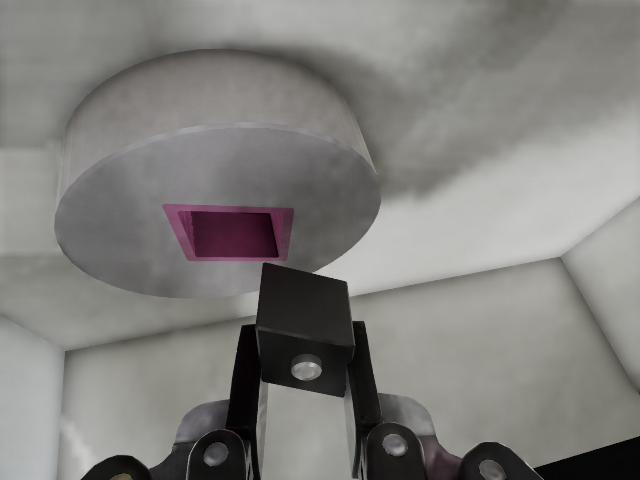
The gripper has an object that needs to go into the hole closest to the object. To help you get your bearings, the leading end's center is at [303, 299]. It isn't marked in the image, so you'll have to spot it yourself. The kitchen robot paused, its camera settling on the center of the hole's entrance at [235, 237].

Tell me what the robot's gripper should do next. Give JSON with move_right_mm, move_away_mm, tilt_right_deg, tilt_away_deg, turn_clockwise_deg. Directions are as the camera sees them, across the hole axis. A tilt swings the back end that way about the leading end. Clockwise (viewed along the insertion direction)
{"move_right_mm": -16.6, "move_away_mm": -19.8, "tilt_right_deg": 11, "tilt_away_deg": 24, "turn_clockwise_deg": 0}
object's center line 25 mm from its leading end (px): [304, 367]
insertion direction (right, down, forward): [-0.23, -0.86, 0.46]
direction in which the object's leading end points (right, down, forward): [-0.03, -0.62, 0.79]
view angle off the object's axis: 46 degrees
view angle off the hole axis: 60 degrees
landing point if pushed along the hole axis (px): [294, 256]
